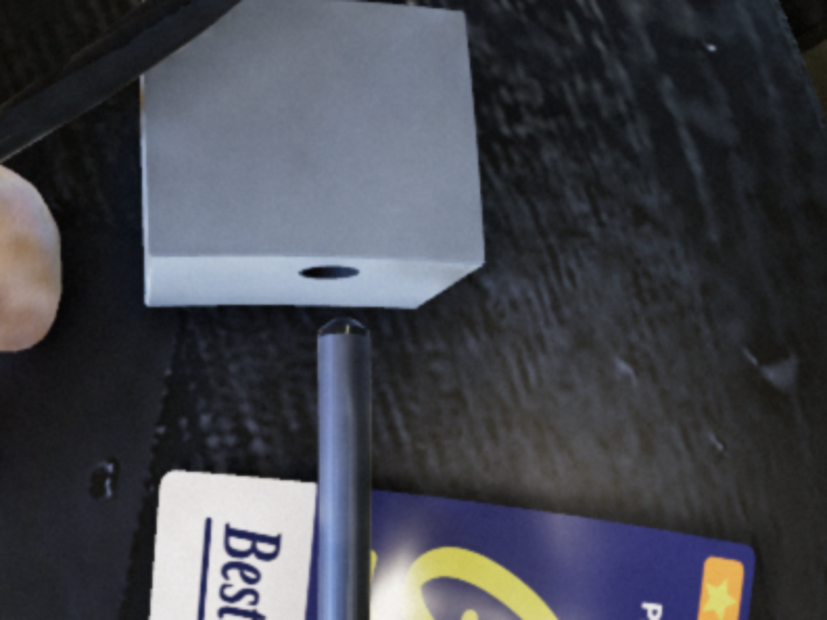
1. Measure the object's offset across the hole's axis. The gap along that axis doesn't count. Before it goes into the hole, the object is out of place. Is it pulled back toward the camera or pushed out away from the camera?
Pulled back
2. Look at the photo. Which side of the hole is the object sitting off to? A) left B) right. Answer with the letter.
B
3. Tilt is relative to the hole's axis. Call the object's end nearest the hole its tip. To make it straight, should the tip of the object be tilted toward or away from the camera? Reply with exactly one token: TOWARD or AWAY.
TOWARD
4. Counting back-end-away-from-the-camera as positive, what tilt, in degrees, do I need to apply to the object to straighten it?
5 degrees
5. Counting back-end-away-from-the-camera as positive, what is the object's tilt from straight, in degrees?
-5 degrees
